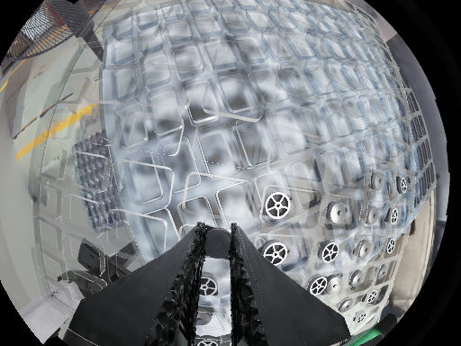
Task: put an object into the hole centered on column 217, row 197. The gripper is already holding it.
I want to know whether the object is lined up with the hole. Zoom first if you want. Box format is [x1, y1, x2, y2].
[150, 140, 330, 320]
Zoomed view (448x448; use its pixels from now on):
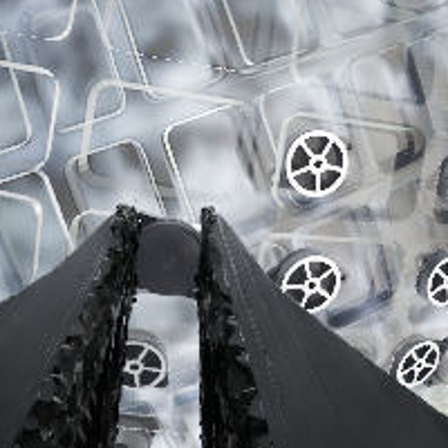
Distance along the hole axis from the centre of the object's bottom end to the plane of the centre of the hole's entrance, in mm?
Hard to tell from nearly end-on: probably 0 to 9 mm. A look from the side would help.
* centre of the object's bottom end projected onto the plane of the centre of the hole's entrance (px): [167, 252]
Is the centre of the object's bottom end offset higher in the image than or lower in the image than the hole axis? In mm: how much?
lower, 27 mm
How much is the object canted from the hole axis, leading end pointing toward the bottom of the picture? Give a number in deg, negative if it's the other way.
+2
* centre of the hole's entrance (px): [168, 143]
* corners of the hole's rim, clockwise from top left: [90, 74], [261, 102], [244, 208], [73, 183]
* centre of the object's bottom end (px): [167, 254]
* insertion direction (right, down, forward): [-0.12, 0.06, 0.99]
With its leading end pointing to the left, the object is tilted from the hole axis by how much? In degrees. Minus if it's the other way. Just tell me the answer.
-4
